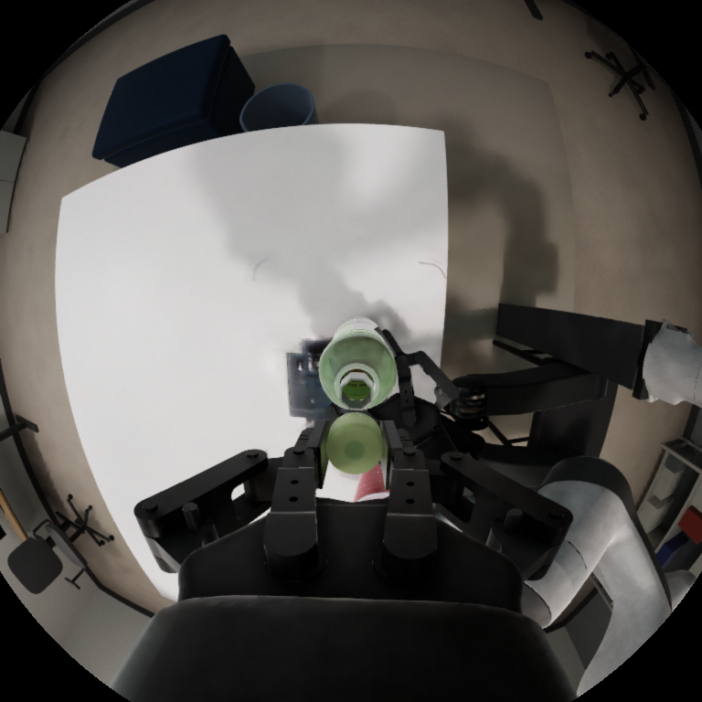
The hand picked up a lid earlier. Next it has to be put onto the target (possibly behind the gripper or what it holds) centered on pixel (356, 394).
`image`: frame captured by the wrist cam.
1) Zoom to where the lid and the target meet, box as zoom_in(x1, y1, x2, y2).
zoom_in(280, 370, 410, 500)
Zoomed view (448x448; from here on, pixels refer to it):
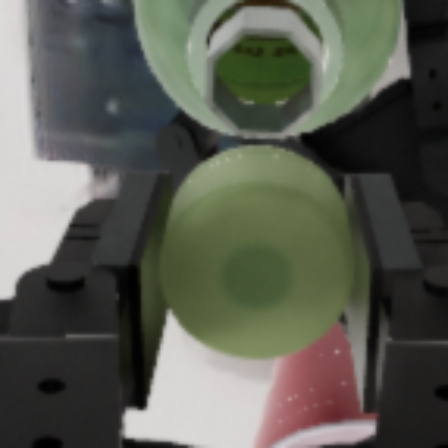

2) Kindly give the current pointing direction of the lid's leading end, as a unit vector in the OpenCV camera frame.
[0.03, -0.07, 1.00]

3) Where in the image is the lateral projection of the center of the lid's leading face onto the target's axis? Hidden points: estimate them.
[259, 168]

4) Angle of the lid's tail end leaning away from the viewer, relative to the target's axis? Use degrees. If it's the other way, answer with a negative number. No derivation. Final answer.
-7.7

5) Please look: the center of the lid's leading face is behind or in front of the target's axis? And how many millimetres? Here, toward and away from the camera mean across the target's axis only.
Behind, 11.5 mm

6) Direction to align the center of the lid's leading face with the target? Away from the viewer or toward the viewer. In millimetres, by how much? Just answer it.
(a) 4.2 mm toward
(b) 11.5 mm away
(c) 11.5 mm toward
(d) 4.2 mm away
c

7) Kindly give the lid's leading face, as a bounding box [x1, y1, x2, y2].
[168, 146, 348, 312]

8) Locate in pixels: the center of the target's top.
[263, 85]

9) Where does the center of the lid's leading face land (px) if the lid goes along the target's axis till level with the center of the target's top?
[262, 139]

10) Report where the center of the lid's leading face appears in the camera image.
[258, 232]

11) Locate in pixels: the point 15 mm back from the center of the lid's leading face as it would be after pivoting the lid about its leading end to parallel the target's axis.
[256, 281]

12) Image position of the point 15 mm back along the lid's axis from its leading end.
[256, 269]

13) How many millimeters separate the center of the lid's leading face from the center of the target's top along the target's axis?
36.8 mm
